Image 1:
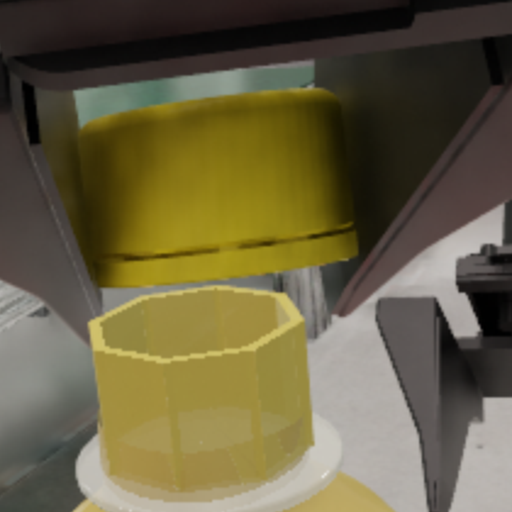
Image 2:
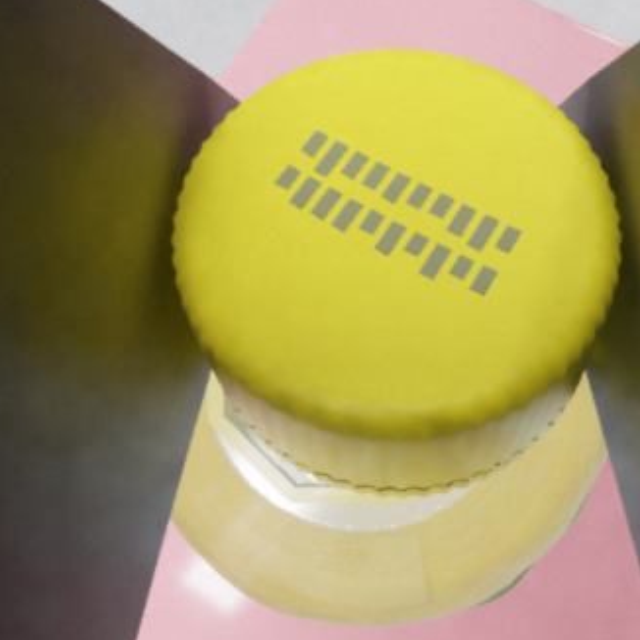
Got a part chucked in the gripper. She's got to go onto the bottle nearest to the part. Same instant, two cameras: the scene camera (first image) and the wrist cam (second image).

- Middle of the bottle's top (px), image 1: (193, 321)
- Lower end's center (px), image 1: (225, 269)
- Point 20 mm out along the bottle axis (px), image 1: (175, 156)
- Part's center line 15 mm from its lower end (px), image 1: (210, 145)
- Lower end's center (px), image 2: (399, 320)
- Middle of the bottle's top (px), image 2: (345, 369)
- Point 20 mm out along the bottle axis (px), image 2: (324, 344)
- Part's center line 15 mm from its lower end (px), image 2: (396, 244)
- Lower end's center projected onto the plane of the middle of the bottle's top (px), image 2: (400, 327)
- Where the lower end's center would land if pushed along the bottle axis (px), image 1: (228, 305)

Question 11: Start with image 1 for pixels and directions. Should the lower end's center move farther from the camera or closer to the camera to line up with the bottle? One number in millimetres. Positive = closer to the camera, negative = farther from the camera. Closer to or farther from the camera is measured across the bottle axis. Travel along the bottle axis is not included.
4

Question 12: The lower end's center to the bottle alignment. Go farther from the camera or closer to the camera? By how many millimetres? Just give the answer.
Closer, 4 mm

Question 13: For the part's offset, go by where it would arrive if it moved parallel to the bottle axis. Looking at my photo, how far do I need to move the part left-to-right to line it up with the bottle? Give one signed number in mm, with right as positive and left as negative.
-4 mm

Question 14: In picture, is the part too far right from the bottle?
Yes

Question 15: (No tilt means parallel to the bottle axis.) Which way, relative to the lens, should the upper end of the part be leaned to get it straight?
Toward the lens
